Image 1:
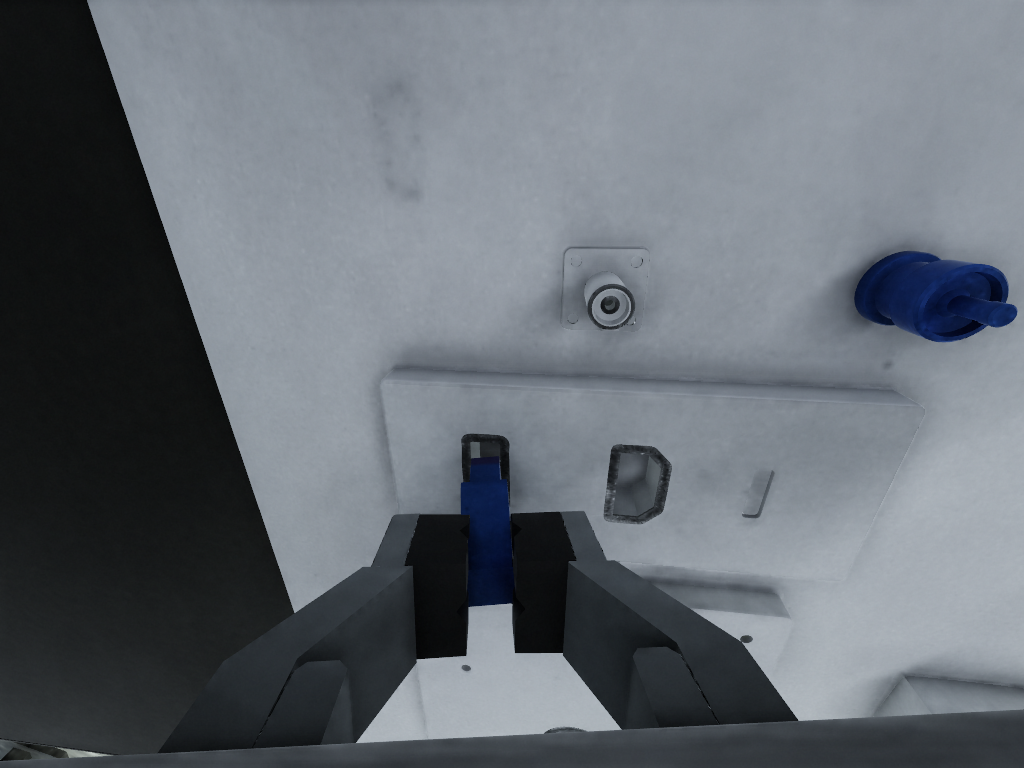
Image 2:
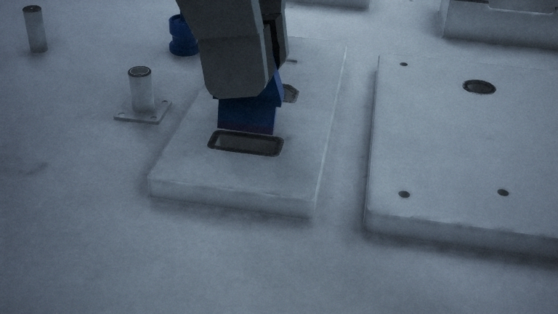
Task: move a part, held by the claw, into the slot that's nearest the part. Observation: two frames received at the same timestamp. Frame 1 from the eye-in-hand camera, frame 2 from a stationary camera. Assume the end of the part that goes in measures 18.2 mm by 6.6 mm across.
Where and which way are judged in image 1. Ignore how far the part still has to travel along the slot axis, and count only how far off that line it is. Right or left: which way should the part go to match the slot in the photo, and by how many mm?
Left, 1.4 mm
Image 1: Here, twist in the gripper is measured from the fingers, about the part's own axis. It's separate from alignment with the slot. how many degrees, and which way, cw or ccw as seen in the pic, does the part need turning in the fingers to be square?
6° cw
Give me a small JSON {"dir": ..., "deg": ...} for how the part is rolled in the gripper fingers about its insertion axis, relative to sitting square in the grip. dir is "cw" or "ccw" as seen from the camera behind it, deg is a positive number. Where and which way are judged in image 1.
{"dir": "ccw", "deg": 6}
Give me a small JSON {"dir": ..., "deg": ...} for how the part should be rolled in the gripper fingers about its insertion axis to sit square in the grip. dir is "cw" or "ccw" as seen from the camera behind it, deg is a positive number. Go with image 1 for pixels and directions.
{"dir": "cw", "deg": 6}
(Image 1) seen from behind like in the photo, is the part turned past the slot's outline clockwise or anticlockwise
anticlockwise
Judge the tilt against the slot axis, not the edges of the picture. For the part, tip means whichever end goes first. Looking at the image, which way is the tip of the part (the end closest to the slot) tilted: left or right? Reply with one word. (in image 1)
left
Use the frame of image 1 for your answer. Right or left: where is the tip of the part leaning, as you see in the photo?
left
